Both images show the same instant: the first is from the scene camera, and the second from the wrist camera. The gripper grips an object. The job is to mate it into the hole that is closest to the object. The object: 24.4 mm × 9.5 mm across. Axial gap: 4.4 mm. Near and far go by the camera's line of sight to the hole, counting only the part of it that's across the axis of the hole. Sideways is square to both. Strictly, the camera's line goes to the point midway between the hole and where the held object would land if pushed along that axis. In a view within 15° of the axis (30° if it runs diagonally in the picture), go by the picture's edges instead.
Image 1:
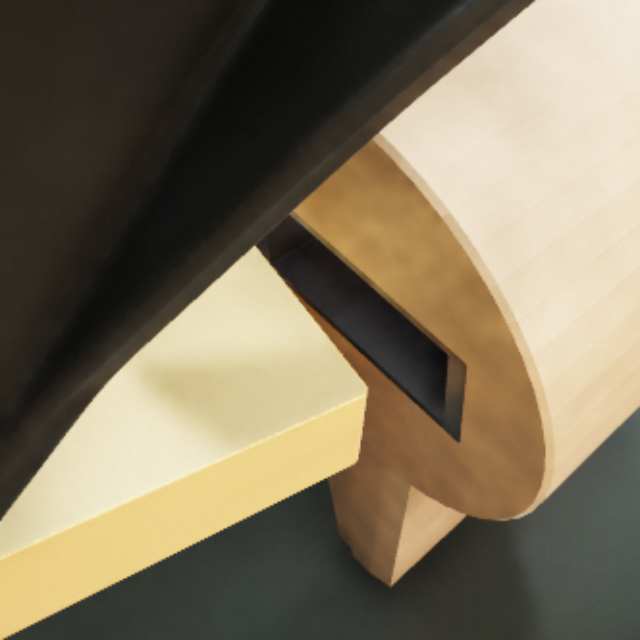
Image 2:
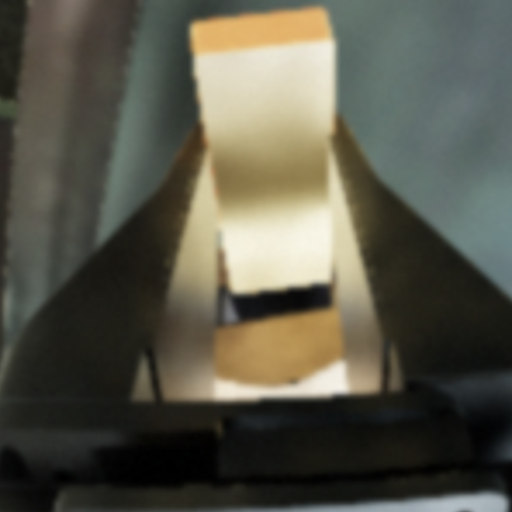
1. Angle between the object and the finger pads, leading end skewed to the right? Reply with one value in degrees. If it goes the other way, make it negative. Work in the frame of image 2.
0.1
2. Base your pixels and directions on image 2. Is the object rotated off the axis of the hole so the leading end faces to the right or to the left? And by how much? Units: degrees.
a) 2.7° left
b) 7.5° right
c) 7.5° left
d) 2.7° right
c
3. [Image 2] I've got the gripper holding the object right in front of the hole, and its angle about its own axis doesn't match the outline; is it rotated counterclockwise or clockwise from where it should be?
It's rotated 5.3° counterclockwise from where it should be.
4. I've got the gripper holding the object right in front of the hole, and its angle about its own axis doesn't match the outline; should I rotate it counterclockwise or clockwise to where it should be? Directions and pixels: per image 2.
Rotate it 5.3° clockwise.
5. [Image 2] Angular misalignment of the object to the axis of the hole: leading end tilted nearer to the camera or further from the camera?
further
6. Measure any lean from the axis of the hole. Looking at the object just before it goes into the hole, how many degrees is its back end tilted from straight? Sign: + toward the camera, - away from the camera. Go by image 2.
+11.9°
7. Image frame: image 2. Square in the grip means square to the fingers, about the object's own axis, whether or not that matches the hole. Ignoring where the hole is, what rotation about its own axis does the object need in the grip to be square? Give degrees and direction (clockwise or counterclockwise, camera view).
5.9° clockwise
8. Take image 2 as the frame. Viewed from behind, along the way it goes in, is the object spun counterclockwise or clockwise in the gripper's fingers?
counterclockwise
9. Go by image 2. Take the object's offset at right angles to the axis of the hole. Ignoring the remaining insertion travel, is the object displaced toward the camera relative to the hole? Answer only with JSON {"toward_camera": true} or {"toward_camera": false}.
{"toward_camera": false}
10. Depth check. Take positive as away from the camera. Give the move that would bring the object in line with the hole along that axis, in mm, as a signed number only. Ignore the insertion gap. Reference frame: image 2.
-3.4
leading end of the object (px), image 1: (303, 344)
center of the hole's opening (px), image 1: (352, 305)
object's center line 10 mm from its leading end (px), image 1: (196, 385)
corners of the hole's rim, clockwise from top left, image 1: (261, 189), (448, 355), (443, 423), (270, 264)
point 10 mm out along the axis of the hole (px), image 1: (259, 368)
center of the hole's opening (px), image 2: (276, 297)
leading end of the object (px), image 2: (279, 272)
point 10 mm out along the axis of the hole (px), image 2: (267, 269)
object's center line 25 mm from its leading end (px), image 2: (274, 208)
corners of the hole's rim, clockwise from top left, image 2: (224, 287), (329, 270), (332, 306), (223, 323)
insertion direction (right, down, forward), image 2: [0.19, 0.76, 0.62]
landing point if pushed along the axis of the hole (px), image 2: (283, 284)
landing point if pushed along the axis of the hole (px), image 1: (341, 318)
